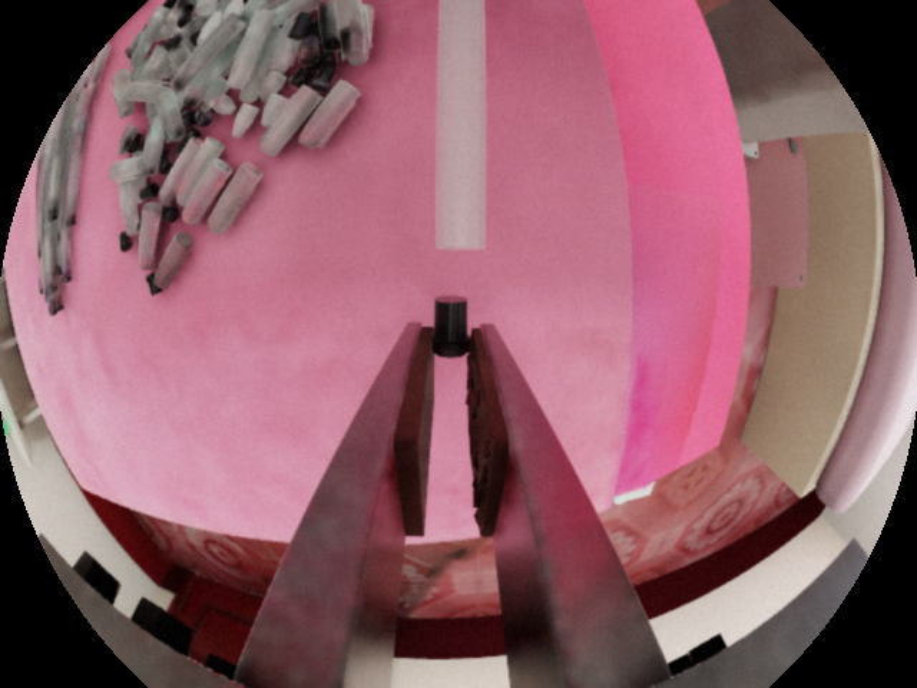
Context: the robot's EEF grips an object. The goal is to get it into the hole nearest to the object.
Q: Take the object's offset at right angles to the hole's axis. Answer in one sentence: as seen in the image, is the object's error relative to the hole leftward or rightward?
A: Its error is leftward.

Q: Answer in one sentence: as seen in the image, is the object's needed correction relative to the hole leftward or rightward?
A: Its needed correction is rightward.
